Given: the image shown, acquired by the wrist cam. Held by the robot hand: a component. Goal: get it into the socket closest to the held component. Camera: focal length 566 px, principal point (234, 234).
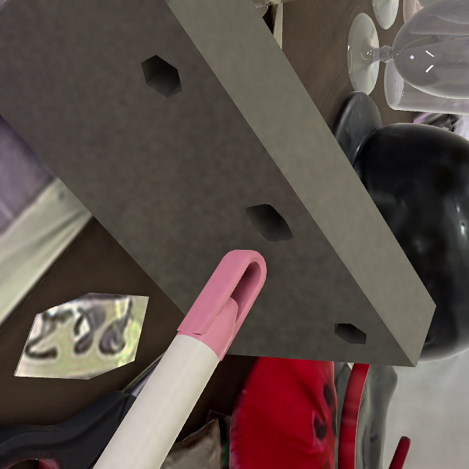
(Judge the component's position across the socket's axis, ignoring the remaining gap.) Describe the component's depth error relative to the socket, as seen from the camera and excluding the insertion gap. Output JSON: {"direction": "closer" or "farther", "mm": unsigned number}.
{"direction": "closer", "mm": 2.0}
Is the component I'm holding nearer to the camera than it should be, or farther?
It's nearer than it should be.
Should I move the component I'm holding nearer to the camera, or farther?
I should move it farther.
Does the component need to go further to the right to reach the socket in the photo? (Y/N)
N
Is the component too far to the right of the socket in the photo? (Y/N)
Y
